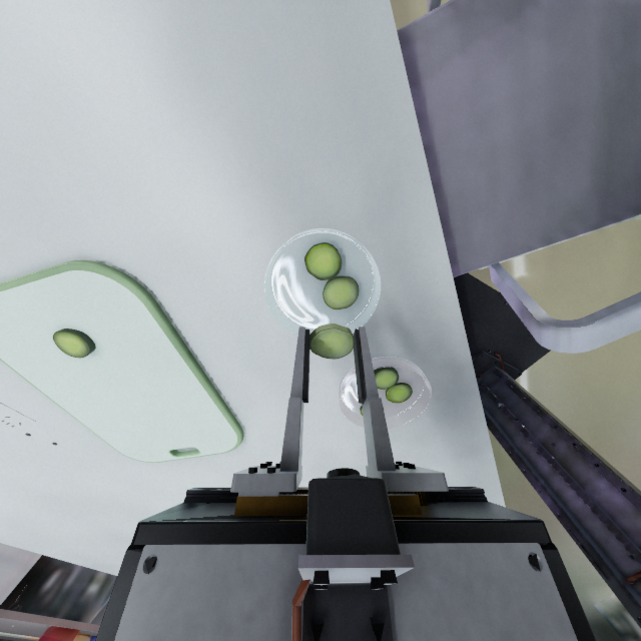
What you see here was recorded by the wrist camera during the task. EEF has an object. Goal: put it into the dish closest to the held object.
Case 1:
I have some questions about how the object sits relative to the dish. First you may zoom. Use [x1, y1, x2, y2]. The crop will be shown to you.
[220, 130, 440, 350]
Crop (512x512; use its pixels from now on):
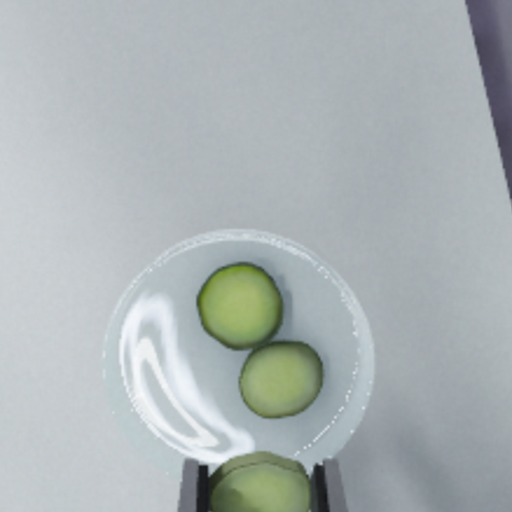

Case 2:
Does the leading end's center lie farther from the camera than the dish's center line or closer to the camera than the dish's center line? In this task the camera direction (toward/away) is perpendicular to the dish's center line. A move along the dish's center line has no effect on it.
Farther

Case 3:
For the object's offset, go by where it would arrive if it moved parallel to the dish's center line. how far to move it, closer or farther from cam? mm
closer, 21.4 mm

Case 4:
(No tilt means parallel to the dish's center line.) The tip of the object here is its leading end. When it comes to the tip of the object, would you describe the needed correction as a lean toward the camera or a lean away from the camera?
Away

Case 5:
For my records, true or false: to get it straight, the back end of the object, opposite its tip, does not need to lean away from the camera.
True

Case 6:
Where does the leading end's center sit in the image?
(258, 488)

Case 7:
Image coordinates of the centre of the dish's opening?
(237, 381)

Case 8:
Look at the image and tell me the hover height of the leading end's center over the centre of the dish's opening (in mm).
37.2 mm

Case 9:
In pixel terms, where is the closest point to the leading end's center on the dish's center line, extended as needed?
(237, 427)

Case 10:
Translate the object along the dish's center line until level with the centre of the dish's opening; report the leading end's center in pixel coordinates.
(254, 433)

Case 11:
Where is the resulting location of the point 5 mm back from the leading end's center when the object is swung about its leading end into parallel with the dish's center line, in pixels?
(258, 497)

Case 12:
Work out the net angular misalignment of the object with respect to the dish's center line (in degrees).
10 degrees
